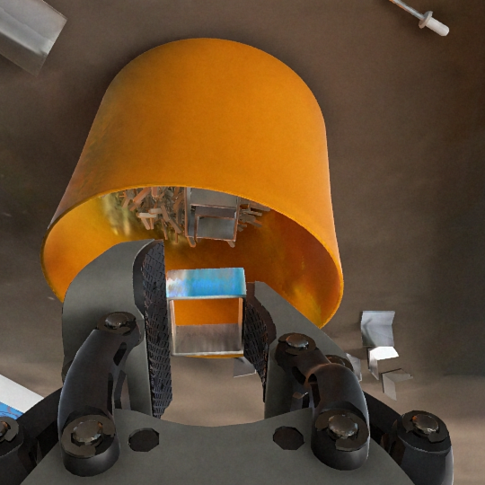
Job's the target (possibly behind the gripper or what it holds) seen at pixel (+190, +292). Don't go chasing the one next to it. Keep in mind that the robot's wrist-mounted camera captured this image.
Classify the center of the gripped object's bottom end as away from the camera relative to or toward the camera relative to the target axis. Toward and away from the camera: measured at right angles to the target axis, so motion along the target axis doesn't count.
Toward
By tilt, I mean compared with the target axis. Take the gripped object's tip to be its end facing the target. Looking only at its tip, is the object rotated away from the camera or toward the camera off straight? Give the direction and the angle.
Away from the camera, 18°
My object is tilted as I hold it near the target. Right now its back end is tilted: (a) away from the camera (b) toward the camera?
b
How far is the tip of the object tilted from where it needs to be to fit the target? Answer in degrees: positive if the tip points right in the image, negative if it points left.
-5°
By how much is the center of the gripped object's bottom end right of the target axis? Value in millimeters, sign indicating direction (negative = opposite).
6.0
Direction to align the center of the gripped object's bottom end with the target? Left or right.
Left
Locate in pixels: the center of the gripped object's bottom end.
(206, 299)
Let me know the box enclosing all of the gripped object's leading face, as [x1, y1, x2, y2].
[166, 267, 243, 328]
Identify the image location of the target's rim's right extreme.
(334, 310)
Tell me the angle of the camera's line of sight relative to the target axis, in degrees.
57°
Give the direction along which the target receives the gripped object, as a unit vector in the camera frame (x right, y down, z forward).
[0.09, -0.83, 0.56]
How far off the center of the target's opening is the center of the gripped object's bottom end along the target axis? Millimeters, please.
16.6 mm
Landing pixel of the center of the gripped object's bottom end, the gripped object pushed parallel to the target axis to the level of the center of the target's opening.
(210, 261)
